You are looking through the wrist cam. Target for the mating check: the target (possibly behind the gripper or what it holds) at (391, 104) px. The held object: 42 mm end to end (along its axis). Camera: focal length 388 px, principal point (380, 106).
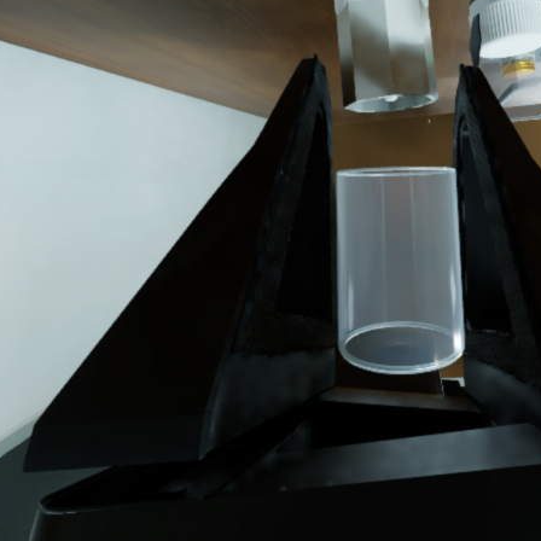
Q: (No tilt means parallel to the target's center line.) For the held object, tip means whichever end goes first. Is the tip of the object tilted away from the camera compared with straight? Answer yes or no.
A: yes

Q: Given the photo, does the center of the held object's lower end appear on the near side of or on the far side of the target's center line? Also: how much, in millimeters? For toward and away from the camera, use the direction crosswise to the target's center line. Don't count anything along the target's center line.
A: near side, 0.1 mm

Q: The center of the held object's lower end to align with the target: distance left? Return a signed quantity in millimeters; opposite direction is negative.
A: -0.6

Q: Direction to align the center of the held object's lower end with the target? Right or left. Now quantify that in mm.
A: right, 0.6 mm

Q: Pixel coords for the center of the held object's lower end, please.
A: (395, 170)

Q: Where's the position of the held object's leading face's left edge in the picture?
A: (336, 172)

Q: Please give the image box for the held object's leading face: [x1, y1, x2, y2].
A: [336, 166, 455, 173]

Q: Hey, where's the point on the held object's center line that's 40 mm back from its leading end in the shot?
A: (401, 338)

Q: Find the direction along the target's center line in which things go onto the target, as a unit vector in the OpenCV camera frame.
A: [-0.09, -0.98, 0.16]

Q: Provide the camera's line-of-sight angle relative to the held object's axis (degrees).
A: 87°

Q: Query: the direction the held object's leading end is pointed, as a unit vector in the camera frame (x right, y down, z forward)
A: [-0.02, -0.98, 0.22]

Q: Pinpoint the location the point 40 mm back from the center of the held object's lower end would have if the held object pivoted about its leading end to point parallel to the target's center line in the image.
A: (411, 334)

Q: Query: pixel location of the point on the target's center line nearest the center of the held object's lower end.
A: (397, 170)

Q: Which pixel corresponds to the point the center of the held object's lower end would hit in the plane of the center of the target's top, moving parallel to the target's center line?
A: (389, 104)
